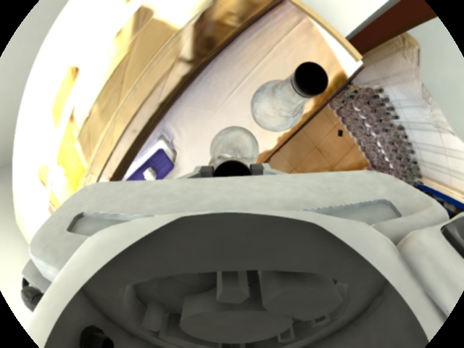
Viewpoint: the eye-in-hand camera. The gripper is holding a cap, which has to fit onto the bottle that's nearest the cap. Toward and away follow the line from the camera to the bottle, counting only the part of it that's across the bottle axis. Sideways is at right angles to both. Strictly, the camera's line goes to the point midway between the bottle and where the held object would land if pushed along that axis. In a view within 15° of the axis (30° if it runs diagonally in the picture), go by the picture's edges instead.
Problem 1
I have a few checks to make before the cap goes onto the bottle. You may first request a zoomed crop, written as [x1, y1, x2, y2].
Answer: [170, 130, 270, 230]
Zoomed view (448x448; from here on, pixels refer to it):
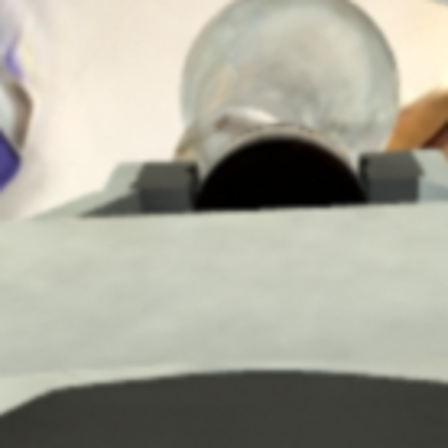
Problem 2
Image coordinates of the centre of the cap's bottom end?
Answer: [280, 203]
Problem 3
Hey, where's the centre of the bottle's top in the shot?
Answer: [228, 187]
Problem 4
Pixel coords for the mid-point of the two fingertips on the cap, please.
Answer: [280, 192]
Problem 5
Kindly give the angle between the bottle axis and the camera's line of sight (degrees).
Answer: 16.0
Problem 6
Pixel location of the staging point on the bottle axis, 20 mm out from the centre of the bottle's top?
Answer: [210, 215]
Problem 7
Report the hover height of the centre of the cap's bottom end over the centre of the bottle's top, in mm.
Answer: 5
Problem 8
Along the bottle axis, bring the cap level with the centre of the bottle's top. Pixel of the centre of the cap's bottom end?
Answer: [283, 196]
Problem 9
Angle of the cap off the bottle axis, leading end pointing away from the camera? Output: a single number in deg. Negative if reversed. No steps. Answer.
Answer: +2.5
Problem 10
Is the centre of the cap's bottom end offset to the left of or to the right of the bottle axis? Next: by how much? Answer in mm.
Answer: 10 mm right
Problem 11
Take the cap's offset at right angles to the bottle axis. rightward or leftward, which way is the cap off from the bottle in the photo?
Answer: rightward
